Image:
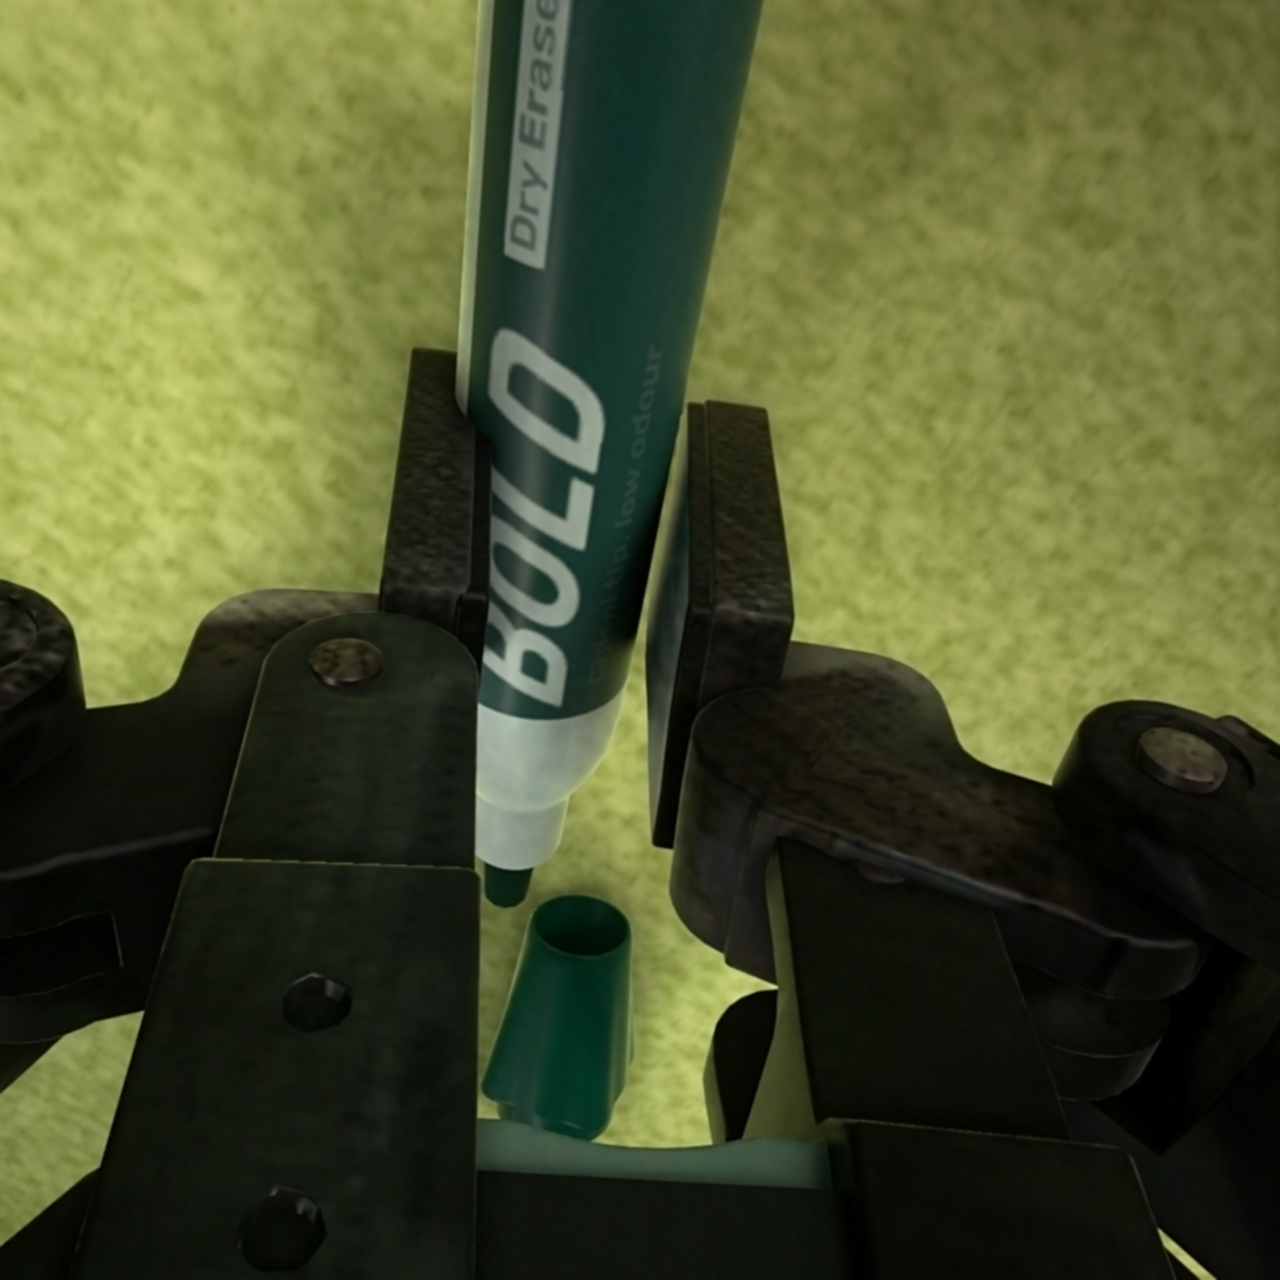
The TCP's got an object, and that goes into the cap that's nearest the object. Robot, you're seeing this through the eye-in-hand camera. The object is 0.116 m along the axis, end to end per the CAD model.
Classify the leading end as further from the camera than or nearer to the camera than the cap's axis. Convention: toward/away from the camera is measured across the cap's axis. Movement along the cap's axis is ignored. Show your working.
Leading end at [504, 901], cap at [581, 925]
Gap along the axis ≈ 8.0 mm
Pushed straight in, it lands at [497, 958]
Its miss has a component of 43.3 px nearer to the camera
Scale that way ≈ 5.53 px/mm
Offset = 43.3 / 5.53 = 7.8 mm
Answer: nearer
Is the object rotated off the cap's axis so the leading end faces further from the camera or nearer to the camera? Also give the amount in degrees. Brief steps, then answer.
If it were straight, the object would be seen about 53° from end-on
It's seen about 37° from end-on
Its back end leans 53 - 37 = 16° nearer to the camera, so its leading end points further from the camera
Answer: further, 16°
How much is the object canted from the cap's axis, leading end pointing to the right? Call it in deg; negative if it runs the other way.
-1
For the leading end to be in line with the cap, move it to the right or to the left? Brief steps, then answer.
Leading end at [504, 901], cap at [581, 925]
Gap along the axis ≈ 8.0 mm
Pushed straight in, it lands at [497, 958]
Its miss has a component of 78.3 px to the left
Scale that way ≈ 8.68 px/mm
Offset = 78.3 / 8.68 = 9.0 mm
Answer: right
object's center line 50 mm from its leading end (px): [550, 544]
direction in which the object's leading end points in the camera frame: [-0.15, 0.74, 0.66]
